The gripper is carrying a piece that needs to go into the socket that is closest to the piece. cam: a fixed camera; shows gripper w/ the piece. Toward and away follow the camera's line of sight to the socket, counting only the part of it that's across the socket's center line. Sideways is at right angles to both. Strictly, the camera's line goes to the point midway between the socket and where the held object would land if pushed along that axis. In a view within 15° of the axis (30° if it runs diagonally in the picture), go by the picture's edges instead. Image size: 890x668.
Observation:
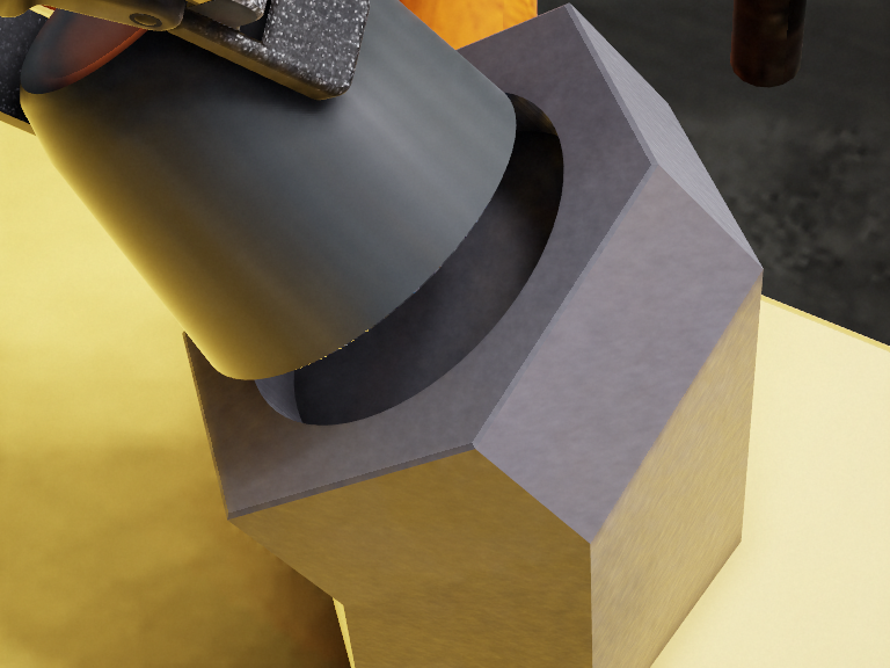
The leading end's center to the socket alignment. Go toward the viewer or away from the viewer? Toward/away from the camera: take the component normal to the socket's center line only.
toward
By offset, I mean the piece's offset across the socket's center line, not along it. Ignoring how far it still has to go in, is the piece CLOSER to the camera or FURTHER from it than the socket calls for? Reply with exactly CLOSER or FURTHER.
FURTHER
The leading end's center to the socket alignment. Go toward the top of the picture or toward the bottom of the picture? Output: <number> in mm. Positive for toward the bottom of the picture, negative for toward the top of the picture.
-2
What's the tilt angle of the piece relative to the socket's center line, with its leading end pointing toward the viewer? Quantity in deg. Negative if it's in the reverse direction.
8
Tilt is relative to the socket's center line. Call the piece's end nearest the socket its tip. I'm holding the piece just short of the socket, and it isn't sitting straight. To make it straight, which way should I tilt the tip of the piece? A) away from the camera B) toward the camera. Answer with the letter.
A
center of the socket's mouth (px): (400, 253)
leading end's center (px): (358, 230)
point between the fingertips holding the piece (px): (260, 95)
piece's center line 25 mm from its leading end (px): (277, 144)
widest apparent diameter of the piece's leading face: 398 px
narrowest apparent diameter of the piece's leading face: 162 px
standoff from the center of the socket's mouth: 9 mm
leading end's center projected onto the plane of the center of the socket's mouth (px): (387, 254)
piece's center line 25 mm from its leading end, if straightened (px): (275, 158)
